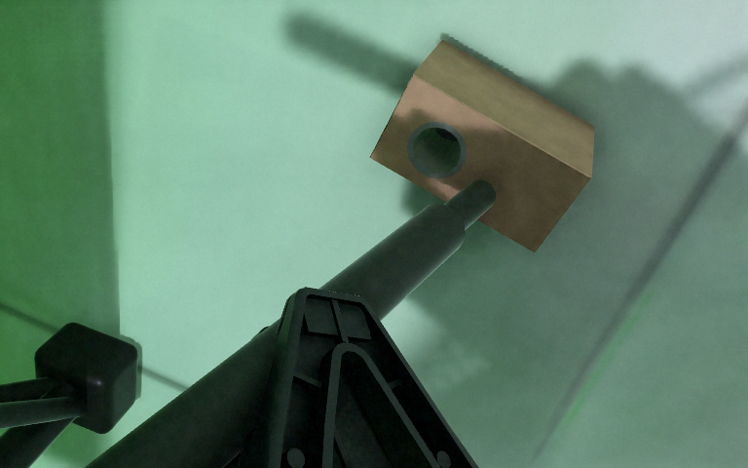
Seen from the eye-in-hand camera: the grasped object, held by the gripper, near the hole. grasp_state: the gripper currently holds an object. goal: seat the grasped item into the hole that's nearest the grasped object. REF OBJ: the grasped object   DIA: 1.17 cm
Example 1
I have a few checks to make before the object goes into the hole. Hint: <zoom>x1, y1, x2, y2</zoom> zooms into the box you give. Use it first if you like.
<zoom>390, 50, 620, 280</zoom>
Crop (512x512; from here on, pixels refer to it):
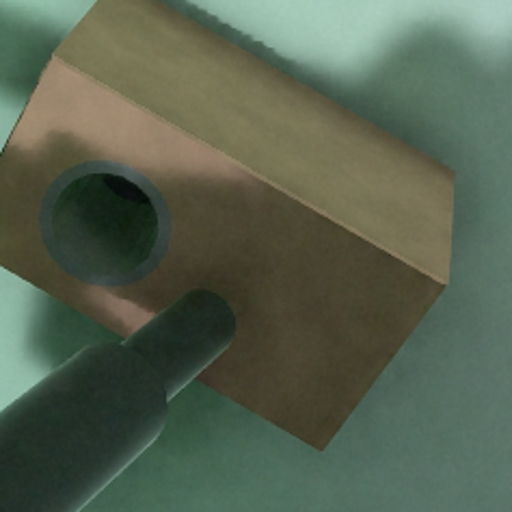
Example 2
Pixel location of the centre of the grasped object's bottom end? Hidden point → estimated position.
[206, 319]
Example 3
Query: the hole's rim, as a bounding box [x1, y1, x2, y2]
[52, 173, 157, 274]
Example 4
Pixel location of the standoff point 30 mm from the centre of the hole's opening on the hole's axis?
[42, 335]
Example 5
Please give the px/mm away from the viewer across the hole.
8.0
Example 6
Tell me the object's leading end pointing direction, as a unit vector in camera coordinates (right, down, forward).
[0.52, -0.38, 0.77]
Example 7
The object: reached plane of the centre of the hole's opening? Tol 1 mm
no
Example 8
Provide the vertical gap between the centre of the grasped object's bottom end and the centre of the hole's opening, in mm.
7.1
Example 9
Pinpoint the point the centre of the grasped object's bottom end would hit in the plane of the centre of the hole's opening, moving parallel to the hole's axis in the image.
[215, 294]
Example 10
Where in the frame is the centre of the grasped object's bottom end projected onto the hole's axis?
[91, 248]
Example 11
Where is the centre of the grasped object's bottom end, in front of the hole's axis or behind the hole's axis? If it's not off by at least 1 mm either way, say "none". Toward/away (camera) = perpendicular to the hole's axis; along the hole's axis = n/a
behind
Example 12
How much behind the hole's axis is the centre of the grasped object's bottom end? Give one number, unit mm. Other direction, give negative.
2.2
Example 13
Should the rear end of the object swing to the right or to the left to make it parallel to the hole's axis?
right
